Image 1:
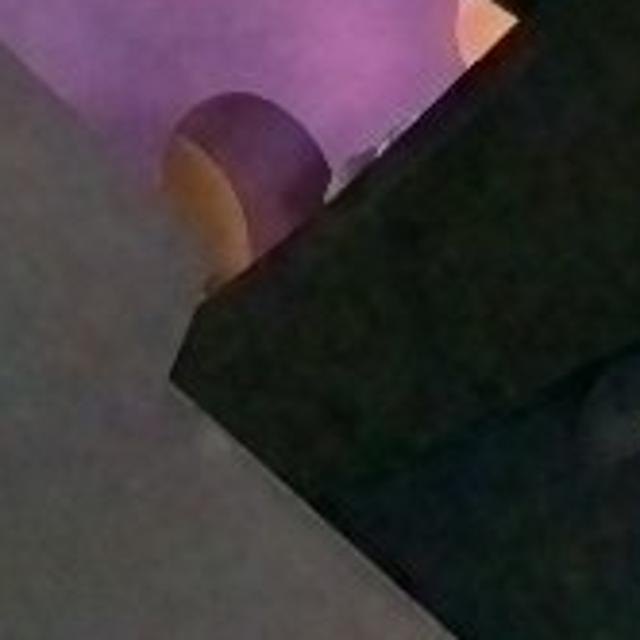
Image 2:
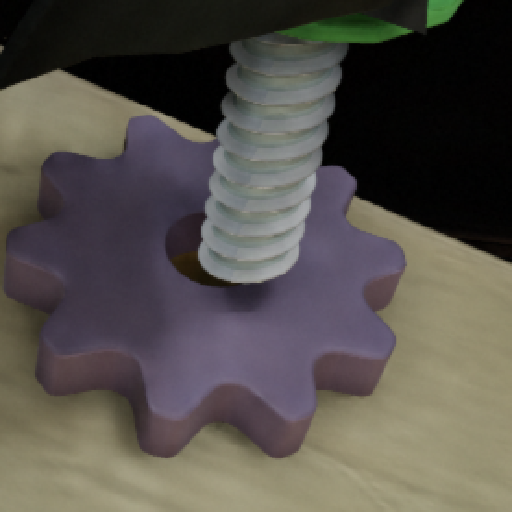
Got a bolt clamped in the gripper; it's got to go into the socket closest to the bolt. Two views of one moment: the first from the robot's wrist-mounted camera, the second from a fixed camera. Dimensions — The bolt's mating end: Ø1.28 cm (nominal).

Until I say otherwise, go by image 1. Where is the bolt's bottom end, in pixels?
[391, 241]
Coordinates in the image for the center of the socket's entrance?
[254, 205]
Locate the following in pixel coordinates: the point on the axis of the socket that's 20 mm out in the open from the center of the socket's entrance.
[496, 120]
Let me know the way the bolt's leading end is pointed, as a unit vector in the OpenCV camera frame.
[-0.69, 0.29, 0.66]
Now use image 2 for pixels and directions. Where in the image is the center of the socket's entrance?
[215, 247]
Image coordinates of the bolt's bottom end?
[241, 261]
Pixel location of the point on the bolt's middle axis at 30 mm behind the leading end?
[277, 75]
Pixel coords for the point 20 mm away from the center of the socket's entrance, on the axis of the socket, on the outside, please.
[243, 138]
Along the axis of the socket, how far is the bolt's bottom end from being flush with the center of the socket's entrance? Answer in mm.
5 mm
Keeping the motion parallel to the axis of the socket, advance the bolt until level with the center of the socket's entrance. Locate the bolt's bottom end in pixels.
[234, 284]
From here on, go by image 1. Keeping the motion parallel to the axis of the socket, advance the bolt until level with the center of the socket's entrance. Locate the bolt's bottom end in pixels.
[338, 259]
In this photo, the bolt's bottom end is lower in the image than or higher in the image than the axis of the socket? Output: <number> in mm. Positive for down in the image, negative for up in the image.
4
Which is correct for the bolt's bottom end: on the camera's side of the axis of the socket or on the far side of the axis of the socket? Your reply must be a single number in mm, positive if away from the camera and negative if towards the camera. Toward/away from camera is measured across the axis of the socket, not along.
5
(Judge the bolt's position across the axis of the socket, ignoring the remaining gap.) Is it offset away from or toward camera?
Away
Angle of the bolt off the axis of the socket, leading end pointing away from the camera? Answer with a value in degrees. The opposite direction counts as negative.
4
